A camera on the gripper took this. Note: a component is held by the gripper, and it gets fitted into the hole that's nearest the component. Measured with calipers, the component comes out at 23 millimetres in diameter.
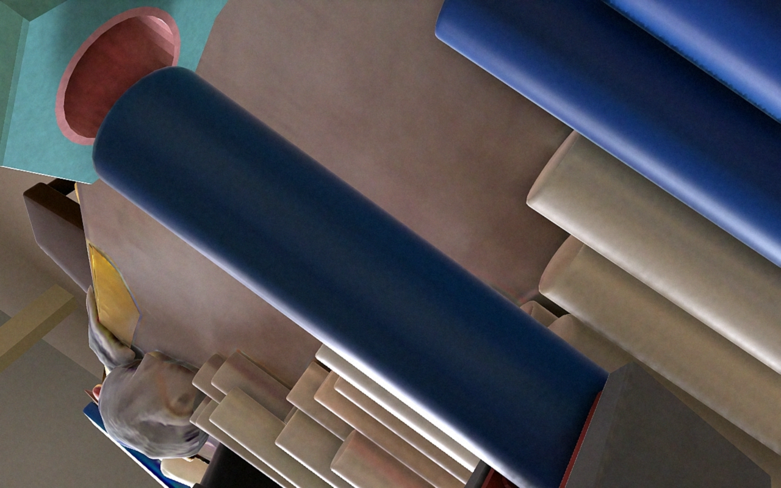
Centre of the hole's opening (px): (123,79)
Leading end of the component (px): (146,124)
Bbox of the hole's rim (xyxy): [64, 15, 174, 137]
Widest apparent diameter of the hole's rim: 142 px
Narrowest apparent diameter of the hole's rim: 84 px
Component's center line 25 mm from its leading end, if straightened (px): (269,214)
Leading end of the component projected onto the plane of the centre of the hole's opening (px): (104,93)
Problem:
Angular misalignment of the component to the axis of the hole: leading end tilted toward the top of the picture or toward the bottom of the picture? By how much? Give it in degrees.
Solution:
0°
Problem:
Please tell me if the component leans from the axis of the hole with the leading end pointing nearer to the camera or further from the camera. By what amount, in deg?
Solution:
2° further
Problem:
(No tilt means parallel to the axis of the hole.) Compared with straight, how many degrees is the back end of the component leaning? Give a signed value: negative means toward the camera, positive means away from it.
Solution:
-2°
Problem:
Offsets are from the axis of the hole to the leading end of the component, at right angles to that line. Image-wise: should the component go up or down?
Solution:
Up
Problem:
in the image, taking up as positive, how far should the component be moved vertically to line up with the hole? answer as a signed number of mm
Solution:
+3.7 mm
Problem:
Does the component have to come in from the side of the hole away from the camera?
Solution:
No
